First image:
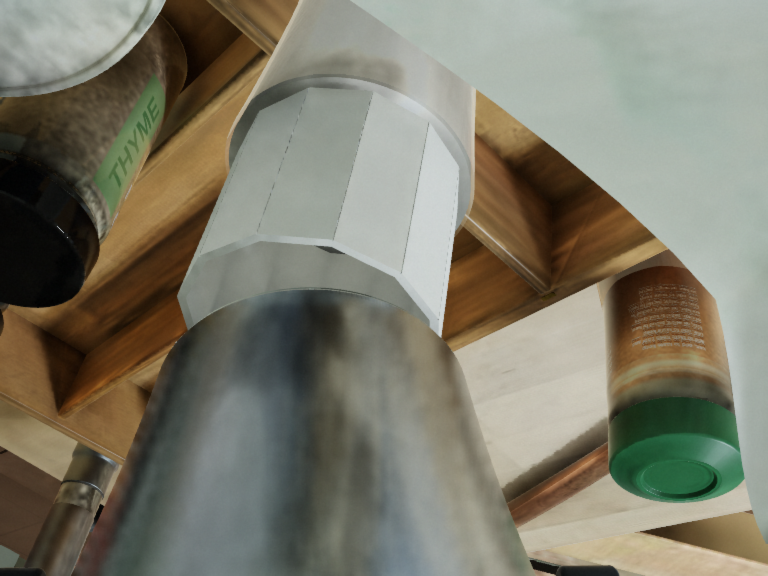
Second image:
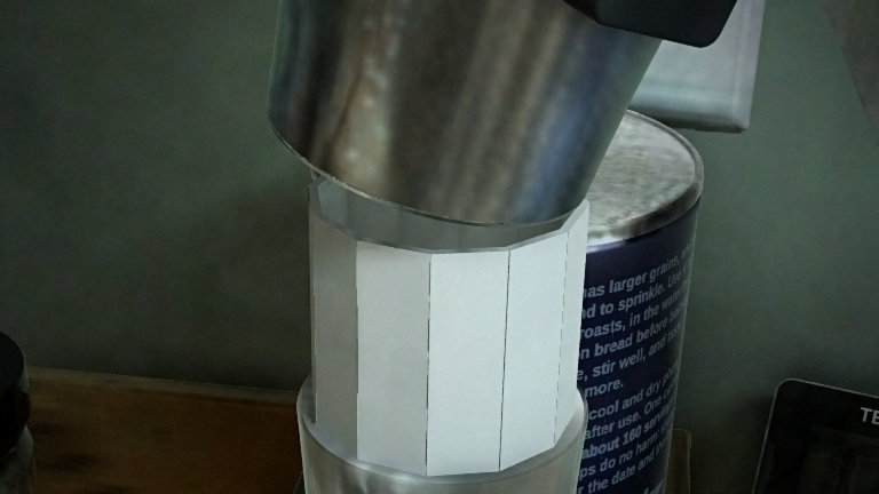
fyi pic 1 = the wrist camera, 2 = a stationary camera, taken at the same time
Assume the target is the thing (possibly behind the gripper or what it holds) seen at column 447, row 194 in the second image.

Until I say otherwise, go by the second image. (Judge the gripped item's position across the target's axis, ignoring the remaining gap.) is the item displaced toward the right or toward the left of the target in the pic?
toward the left
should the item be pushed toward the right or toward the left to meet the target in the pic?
toward the right
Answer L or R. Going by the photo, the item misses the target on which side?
L
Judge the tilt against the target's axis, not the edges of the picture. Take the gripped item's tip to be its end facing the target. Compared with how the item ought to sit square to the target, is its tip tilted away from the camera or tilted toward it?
Away from the camera
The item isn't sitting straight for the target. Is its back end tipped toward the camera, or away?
Toward
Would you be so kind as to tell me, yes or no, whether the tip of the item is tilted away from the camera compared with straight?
Yes
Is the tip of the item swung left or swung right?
It's swung left.
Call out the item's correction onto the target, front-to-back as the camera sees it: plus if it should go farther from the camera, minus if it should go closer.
+5.6 mm
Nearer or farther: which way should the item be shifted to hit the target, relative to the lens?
Farther
